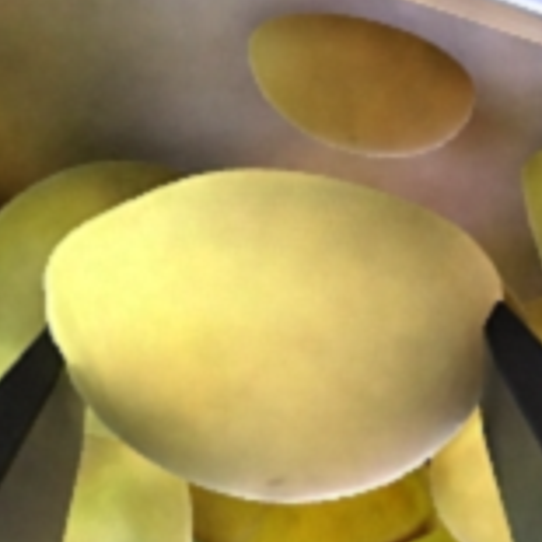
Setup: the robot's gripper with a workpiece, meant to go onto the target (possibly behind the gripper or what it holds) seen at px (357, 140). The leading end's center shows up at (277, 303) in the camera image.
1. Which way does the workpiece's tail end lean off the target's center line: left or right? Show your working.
Leading end at (277, 303)
20 mm back along its center line: (284, 423)
If it were straight, that would be at (265, 433)
The difference has a component of 18.4 px right
At about 7.04 px/mm, that's 18.4 / 7.04 = 2.6 mm
Its tail end leans asin(2.6 / 20) = 7° that way, so its leading end points left
So: right
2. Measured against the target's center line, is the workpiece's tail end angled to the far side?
no
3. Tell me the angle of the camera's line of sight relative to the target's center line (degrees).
62
